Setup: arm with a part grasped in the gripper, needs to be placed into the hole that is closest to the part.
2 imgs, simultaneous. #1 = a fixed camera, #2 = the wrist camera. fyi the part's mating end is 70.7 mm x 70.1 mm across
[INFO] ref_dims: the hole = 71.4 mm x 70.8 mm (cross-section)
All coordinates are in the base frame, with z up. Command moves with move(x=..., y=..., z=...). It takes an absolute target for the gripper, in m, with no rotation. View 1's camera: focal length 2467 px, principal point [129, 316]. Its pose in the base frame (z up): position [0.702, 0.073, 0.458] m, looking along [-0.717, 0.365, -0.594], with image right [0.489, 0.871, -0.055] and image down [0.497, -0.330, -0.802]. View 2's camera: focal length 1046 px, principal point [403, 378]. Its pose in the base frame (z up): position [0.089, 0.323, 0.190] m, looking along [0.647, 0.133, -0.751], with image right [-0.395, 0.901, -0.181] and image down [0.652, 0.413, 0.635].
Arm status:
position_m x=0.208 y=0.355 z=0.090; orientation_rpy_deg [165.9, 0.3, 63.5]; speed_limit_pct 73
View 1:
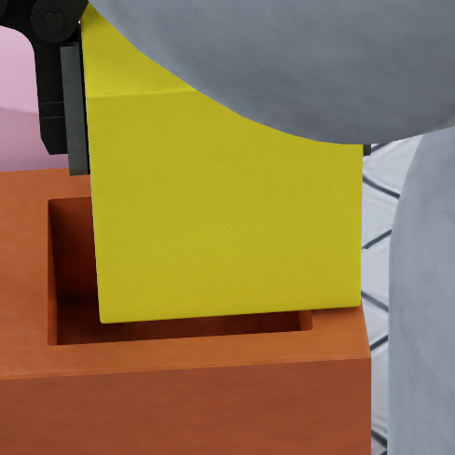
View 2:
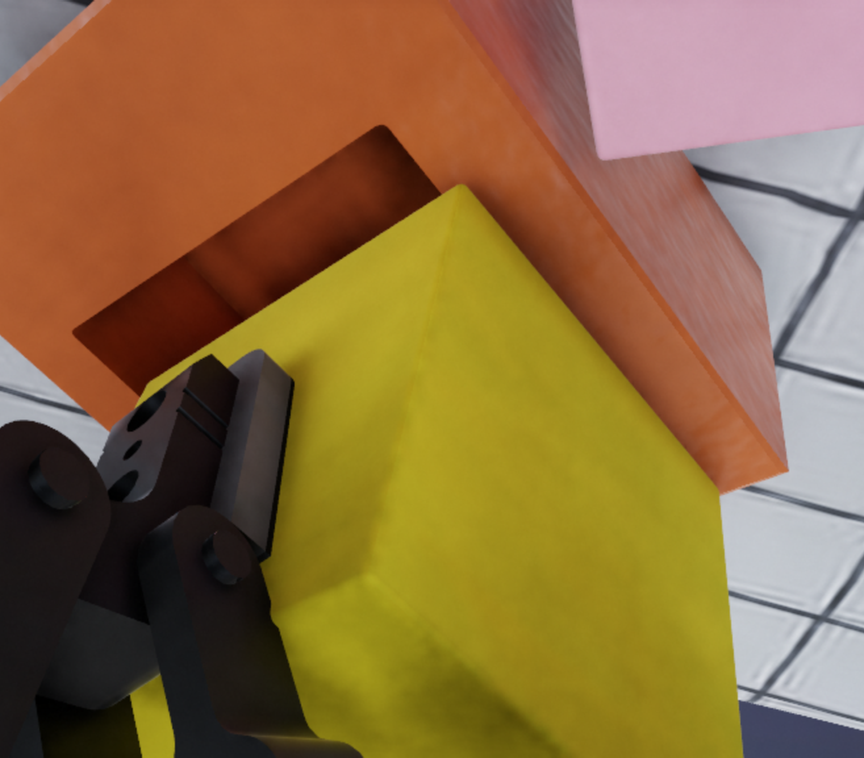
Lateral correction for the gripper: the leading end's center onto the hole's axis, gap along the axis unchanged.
move(x=0.207, y=0.341, z=0.090)
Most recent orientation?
[165.9, 0.3, 63.5]
